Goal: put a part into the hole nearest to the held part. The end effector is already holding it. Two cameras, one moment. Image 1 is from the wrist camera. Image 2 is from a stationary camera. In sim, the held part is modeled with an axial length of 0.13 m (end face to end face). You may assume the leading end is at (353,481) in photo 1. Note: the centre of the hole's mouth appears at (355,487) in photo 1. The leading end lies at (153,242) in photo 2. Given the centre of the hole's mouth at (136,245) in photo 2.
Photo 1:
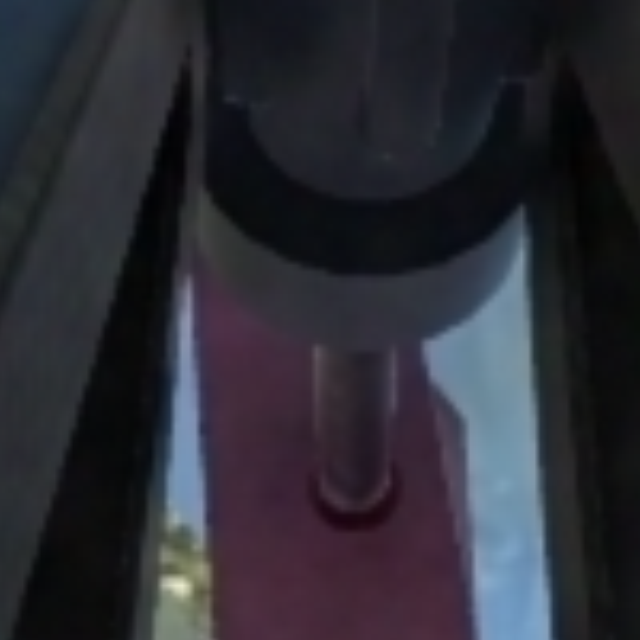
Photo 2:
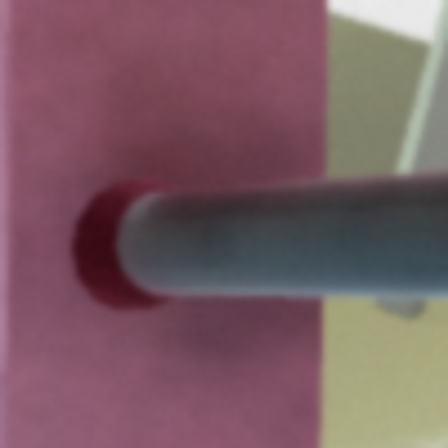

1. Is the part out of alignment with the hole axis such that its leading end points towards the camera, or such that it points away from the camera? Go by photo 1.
Away
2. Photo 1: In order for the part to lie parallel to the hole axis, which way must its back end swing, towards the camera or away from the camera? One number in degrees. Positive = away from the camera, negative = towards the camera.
8
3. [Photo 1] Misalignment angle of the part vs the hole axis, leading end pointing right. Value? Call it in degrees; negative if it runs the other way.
-1
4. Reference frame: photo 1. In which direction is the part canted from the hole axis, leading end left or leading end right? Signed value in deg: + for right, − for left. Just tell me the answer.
-1
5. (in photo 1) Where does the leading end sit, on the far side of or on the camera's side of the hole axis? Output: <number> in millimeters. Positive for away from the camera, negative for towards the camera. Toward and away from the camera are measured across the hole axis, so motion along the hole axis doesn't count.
-0.4
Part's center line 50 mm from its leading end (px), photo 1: (372,224)
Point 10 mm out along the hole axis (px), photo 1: (356,433)
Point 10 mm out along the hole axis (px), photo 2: (203,267)
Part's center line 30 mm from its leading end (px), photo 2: (392,235)
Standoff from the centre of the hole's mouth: 2.1 mm
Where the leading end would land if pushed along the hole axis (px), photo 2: (139,238)
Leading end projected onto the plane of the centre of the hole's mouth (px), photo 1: (353,492)
